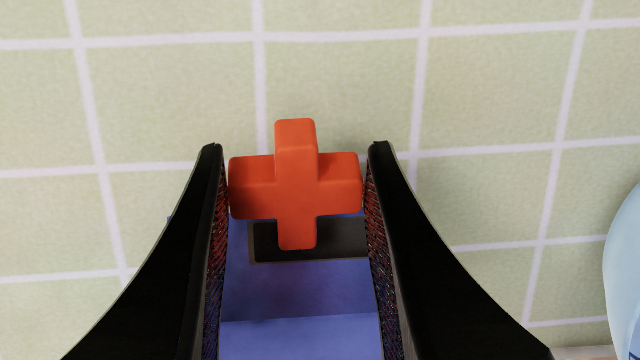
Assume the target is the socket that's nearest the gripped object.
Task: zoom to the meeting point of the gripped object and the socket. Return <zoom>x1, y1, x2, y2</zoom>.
<zoom>140, 30, 450, 340</zoom>
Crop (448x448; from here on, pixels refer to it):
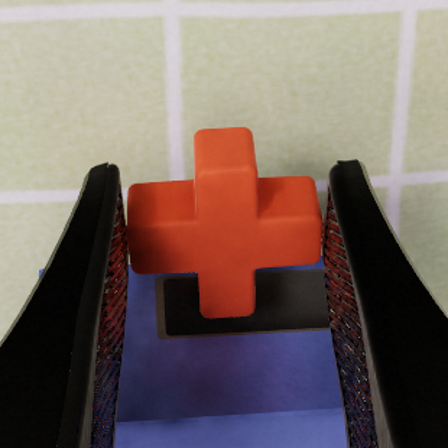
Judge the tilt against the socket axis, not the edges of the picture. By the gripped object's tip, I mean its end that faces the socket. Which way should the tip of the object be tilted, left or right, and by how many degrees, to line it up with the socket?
Left, 2.2 degrees
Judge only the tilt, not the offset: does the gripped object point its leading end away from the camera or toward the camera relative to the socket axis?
Toward
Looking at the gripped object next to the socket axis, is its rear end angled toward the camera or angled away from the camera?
Away
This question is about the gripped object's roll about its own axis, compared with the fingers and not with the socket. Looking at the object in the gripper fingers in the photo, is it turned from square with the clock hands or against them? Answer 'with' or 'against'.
against
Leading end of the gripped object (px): x=226, y=296
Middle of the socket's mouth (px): x=255, y=302
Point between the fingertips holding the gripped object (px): x=224, y=212
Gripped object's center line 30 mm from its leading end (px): x=225, y=162
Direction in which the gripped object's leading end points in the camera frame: [-0.02, 0.77, 0.64]
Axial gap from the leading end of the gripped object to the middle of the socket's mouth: 1 mm
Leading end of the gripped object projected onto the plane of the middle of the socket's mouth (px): x=225, y=300
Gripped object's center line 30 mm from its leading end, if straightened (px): x=231, y=179
